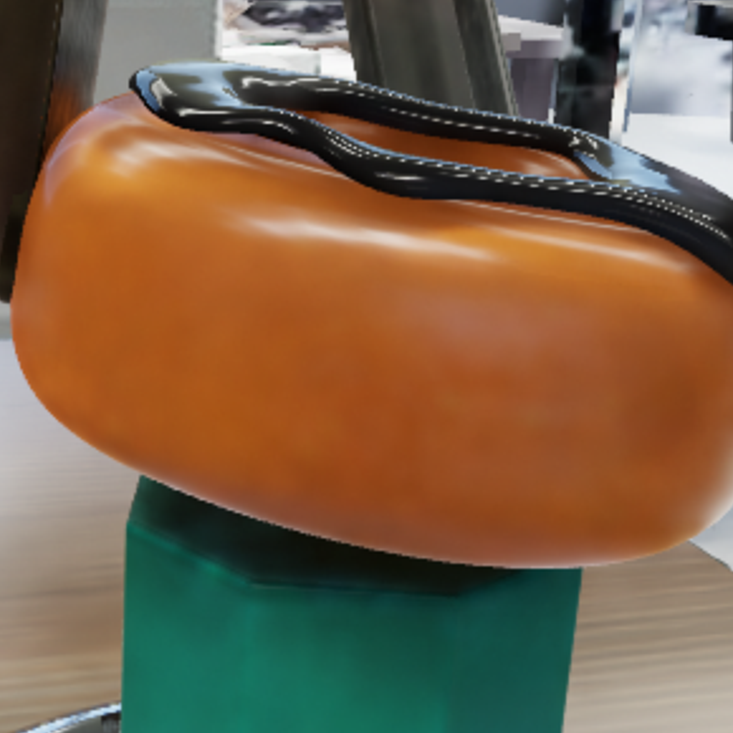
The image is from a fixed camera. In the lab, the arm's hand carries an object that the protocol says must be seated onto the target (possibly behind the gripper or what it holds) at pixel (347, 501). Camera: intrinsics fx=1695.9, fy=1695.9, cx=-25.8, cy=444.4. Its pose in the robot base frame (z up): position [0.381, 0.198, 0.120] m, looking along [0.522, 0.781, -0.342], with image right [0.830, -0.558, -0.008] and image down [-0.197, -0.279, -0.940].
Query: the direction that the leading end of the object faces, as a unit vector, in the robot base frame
[-0.11, 0.09, -0.99]
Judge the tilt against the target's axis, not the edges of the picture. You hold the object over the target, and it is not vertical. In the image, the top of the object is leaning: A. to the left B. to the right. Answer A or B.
B
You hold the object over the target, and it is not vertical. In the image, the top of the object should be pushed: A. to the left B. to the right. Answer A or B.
A
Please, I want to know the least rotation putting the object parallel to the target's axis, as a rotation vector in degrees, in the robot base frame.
[-5, -6, 0]
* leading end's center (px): (353, 443)
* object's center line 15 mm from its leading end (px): (392, 275)
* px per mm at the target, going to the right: 11.8
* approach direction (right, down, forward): [0.01, 0.94, 0.34]
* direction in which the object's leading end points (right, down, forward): [-0.13, 0.92, 0.36]
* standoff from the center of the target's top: 5 mm
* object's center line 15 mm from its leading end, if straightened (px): (366, 273)
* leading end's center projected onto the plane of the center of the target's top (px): (349, 500)
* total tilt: 8°
